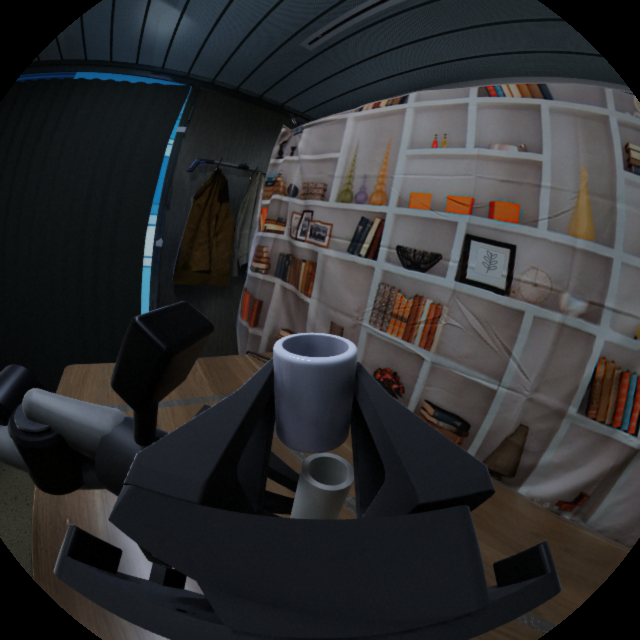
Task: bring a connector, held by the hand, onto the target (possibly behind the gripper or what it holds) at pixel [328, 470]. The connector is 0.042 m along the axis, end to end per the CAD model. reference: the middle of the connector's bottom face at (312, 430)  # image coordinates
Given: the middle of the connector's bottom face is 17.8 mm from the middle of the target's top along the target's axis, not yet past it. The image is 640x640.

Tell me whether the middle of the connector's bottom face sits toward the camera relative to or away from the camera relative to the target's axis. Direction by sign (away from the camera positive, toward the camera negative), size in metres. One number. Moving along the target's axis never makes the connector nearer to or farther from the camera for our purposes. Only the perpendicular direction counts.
0.0053
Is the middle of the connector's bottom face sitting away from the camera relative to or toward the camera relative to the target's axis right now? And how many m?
away, 0.0053 m
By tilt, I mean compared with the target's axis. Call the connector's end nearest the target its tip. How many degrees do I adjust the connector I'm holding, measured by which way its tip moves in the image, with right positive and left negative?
-8°
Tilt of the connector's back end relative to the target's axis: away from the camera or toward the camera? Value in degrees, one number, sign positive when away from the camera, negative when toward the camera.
-2
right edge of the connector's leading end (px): (348, 434)
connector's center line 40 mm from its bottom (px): (315, 349)
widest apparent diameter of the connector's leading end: 73 px
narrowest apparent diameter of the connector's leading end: 44 px
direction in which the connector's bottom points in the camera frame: [-0.04, 0.97, 0.25]
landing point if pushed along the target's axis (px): (306, 457)
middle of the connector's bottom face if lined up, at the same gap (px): (336, 443)
